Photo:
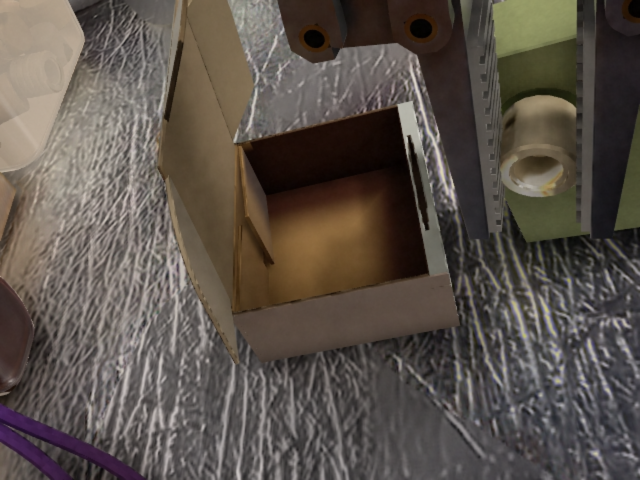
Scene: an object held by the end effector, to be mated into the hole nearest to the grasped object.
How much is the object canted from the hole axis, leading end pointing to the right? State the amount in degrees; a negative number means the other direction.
1
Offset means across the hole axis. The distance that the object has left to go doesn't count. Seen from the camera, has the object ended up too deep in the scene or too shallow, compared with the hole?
Too shallow
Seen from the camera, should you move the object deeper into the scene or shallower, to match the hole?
Deeper
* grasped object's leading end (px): [541, 121]
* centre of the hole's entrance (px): [542, 121]
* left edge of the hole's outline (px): [495, 123]
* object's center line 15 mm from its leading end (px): [538, 168]
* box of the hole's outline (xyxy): [496, 87, 590, 152]
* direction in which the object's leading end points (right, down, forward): [0.20, -0.82, 0.53]
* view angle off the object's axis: 46 degrees
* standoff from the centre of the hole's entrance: 5.5 mm
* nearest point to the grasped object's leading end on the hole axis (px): [542, 137]
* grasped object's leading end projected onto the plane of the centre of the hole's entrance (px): [541, 105]
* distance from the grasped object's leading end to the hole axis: 5.6 mm
